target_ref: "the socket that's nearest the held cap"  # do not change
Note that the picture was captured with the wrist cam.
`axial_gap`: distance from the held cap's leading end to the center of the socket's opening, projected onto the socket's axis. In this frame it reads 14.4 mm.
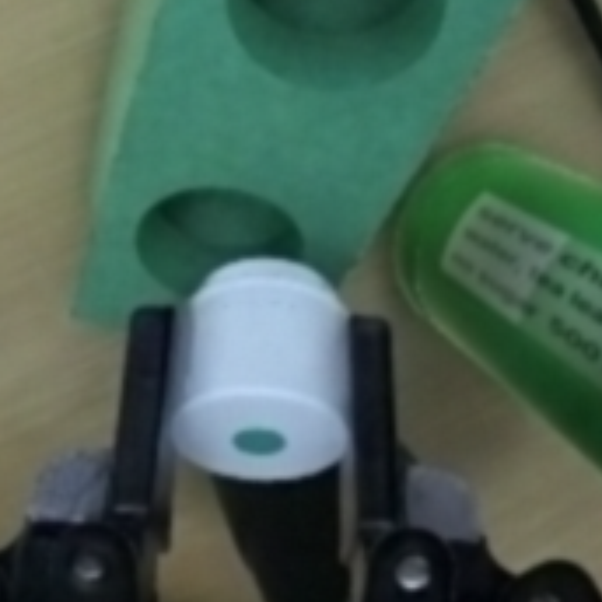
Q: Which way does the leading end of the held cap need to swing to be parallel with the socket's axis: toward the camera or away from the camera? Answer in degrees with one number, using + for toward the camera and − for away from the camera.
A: 0

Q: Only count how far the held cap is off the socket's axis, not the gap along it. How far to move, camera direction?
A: 2 mm away from the camera.

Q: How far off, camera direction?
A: 2 mm too close to the camera.

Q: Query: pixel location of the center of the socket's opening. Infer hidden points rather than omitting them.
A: (219, 250)

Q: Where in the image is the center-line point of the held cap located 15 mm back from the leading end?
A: (263, 372)

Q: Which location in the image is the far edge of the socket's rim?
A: (216, 304)

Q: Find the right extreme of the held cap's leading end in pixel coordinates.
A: (336, 310)

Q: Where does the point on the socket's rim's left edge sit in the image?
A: (135, 242)

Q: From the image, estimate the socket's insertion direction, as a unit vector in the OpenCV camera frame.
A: [0.05, -0.67, 0.74]

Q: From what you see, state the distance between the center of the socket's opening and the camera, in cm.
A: 15.4 cm

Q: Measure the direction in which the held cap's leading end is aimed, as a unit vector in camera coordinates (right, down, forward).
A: [0.05, -0.66, 0.75]

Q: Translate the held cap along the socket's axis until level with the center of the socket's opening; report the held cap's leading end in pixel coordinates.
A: (270, 248)
